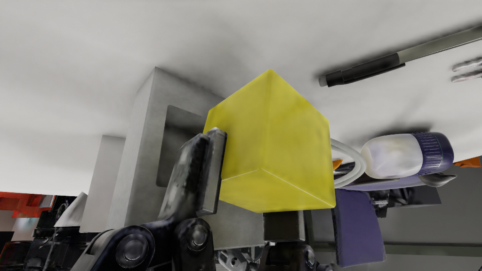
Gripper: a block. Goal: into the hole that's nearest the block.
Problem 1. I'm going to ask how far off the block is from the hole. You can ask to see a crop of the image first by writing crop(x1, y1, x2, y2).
crop(100, 1, 370, 271)
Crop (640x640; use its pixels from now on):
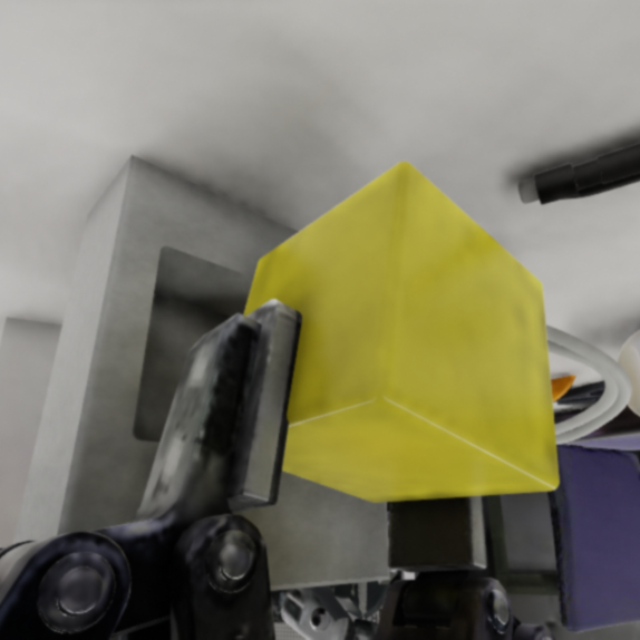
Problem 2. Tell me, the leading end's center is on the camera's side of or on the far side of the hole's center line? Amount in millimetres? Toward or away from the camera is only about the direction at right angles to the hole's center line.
Far side, 5.9 mm
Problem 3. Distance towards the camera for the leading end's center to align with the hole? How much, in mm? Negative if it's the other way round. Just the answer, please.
5.9
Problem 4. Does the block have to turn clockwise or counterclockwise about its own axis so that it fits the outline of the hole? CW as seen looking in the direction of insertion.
Counterclockwise
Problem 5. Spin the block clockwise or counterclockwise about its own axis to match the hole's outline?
Counterclockwise
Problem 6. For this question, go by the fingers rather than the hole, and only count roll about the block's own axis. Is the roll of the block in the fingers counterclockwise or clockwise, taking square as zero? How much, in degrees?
Clockwise, 1 deg
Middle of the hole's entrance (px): [239, 356]
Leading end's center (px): [315, 381]
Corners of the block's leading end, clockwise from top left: [257, 257], [390, 338], [373, 504], [203, 445]
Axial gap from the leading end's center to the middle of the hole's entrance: 18.7 mm
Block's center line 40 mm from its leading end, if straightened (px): [443, 339]
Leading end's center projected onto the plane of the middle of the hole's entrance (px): [273, 395]
